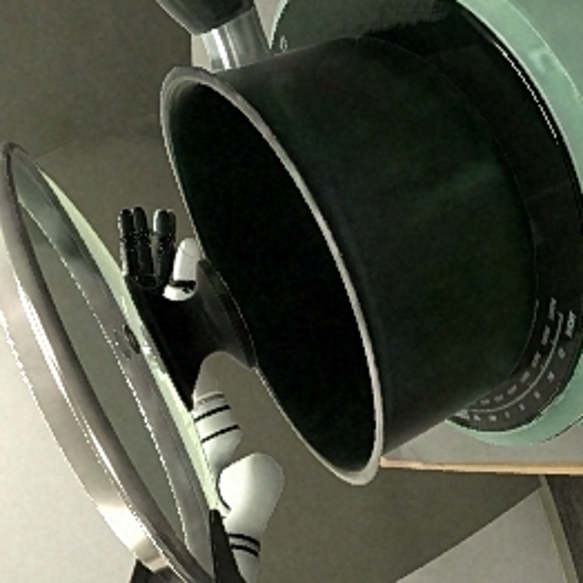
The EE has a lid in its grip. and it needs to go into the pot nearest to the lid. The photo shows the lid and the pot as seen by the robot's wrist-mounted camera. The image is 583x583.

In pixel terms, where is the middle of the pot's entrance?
[258, 284]
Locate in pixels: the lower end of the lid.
[235, 309]
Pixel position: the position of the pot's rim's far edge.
[227, 300]
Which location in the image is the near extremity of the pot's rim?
[329, 248]
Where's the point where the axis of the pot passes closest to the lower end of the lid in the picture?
[226, 299]
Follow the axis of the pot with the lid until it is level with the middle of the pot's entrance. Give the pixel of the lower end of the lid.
[269, 294]
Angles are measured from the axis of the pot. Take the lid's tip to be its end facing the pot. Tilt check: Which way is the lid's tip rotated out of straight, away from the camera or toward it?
The tip is rotated 3° toward the camera.
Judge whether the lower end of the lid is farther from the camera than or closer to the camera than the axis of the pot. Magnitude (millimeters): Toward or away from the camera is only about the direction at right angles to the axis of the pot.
Unclear from this view: somewhere between 18.0 mm closer and 0.0 mm. A closer look or another angle would help.
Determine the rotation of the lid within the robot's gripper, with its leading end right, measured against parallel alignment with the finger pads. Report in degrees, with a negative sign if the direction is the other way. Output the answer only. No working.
+76
